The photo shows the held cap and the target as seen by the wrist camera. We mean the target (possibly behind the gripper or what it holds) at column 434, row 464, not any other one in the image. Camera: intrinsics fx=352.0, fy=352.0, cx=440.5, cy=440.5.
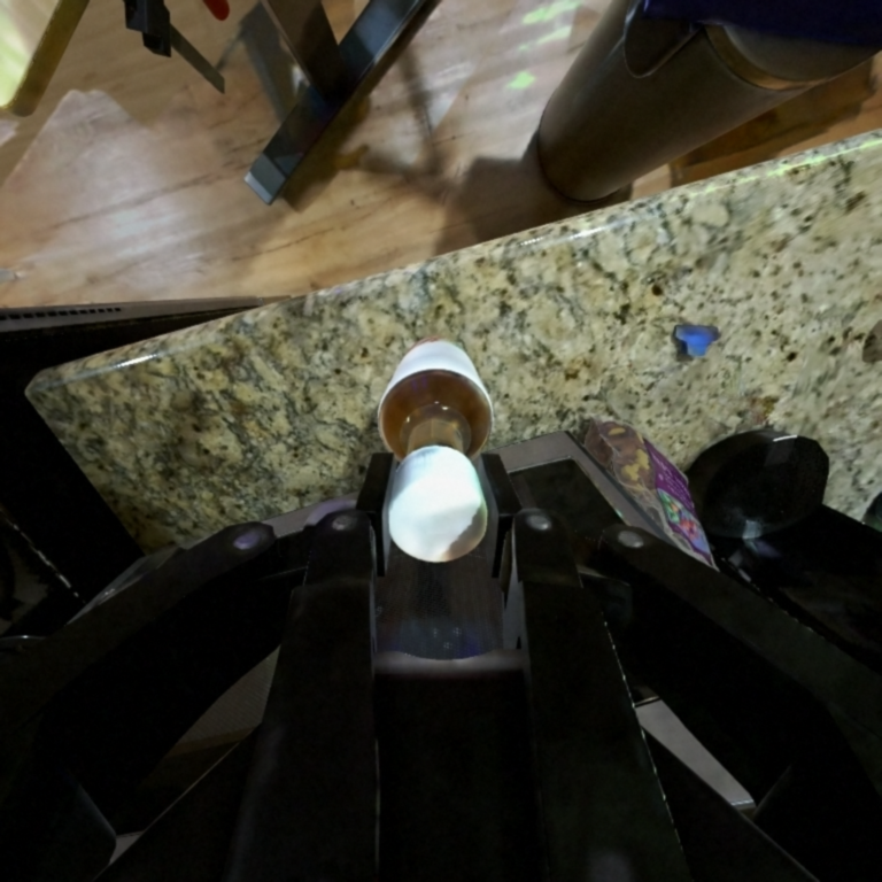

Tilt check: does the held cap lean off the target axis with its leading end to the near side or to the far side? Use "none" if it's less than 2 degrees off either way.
none

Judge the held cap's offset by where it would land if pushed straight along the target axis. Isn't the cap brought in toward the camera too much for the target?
Yes
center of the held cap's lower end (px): (435, 484)
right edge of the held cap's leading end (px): (478, 484)
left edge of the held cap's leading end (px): (392, 485)
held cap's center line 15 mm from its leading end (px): (436, 508)
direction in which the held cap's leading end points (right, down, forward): [-0.03, -0.39, 0.92]
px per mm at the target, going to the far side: 2.1
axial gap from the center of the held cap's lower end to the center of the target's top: 22.6 mm
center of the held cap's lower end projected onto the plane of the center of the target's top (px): (435, 457)
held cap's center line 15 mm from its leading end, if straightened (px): (436, 508)
